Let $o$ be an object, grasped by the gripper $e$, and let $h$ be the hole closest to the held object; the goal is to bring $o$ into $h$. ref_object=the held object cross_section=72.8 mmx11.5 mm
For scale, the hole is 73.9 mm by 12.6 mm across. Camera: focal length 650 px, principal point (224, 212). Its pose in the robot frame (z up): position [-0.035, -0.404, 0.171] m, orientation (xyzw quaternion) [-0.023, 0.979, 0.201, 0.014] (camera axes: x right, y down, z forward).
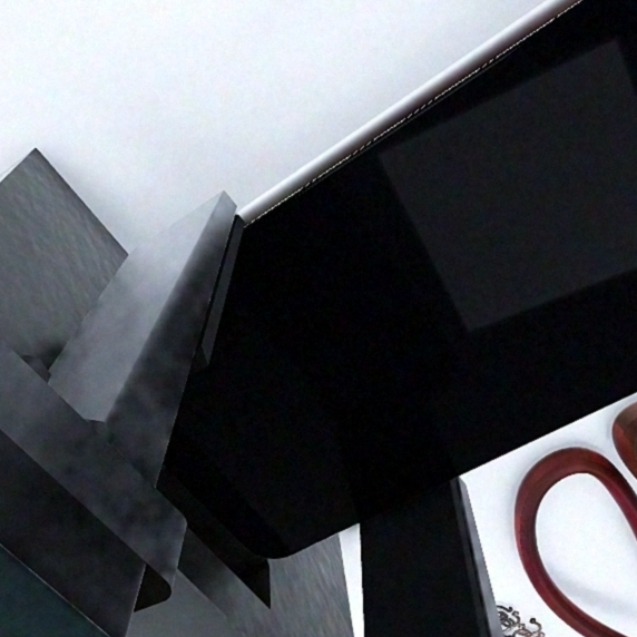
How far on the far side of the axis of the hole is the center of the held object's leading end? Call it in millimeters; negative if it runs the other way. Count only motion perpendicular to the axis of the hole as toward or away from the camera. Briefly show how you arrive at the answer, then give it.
Leading end at (169, 451), hole at (175, 488)
Gap along the axis ≈ 1.7 mm
Pushed straight in, it lands at (163, 454)
Its miss has a component of 3.5 px to the far side
Scale that way ≈ 2.29 px/mm
Offset = 3.5 / 2.29 = 1.5 mm
Final answer: 1.5
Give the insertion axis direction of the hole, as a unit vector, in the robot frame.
[0.78, 0.62, 0.00]
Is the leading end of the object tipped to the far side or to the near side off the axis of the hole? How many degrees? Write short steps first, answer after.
Leading end at (169, 451)
50 mm back along its center line: (356, 345)
If it were straight, that would be at (359, 345)
The difference has a component of 2.1 px to the near side
At about 0.97 px/mm, that's 2.1 / 0.97 = 2.2 mm
Its rear end leans asin(2.2 / 50) = 3° that way, so its leading end points to the far side
Final answer: Far side, 3 degrees
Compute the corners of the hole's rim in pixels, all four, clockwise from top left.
(73, 357), (269, 562), (270, 610), (57, 395)
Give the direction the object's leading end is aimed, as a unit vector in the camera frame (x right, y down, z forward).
[-0.79, 0.54, 0.30]
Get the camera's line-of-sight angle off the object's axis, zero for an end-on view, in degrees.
58 degrees
